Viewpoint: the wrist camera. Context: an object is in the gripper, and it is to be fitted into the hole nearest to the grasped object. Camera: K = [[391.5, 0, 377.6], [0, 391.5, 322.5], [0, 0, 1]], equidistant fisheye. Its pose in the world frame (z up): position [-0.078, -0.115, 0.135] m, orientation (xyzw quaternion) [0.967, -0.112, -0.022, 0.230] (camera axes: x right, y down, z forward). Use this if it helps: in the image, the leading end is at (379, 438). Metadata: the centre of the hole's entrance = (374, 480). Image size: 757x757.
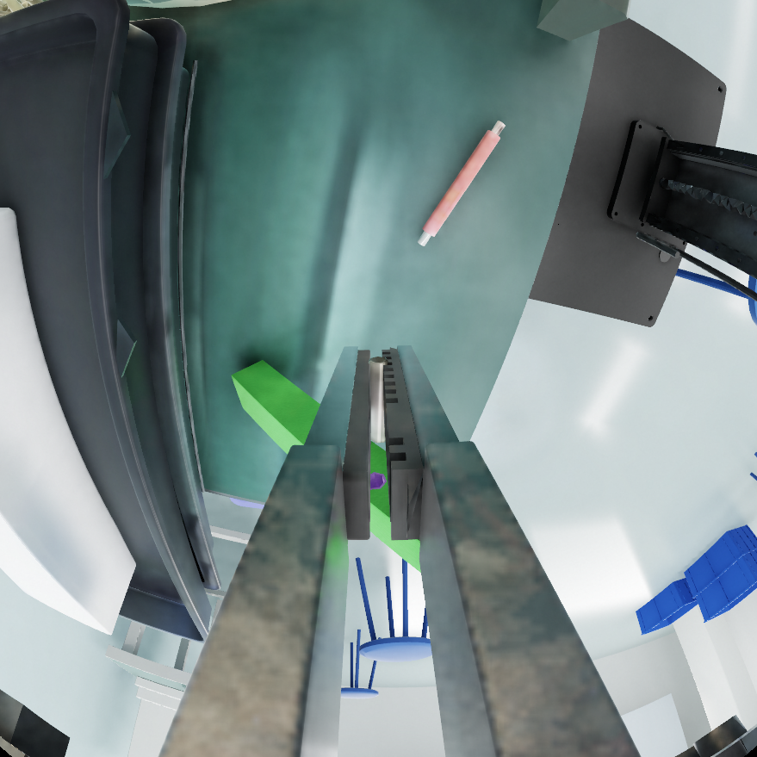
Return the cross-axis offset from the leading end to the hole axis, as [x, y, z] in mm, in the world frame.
[-2.6, 0.3, 2.3]
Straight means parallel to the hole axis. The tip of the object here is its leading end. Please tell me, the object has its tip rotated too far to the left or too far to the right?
Too far to the left.
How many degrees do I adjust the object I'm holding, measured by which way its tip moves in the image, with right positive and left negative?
7°
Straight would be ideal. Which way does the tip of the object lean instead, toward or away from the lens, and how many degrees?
Toward the lens, 9°
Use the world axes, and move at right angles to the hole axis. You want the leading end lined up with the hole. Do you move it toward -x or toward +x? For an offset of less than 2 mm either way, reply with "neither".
-x
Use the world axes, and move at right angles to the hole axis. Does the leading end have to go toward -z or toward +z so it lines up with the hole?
+z
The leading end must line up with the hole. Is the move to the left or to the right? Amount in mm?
Left, 2.9 mm
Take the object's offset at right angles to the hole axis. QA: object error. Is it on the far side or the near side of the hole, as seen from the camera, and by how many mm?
Far side, 2.0 mm
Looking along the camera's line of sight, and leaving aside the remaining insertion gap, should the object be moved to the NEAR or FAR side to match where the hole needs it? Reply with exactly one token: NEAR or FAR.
NEAR
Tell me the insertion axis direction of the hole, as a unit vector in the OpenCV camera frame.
[0.11, 0.89, 0.45]
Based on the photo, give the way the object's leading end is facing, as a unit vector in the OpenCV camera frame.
[0.01, 0.96, 0.29]
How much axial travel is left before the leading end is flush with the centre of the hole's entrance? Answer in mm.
13.2 mm
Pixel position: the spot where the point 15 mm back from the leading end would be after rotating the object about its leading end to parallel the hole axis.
(372, 390)
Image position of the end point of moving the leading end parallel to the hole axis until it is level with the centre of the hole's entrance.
(384, 473)
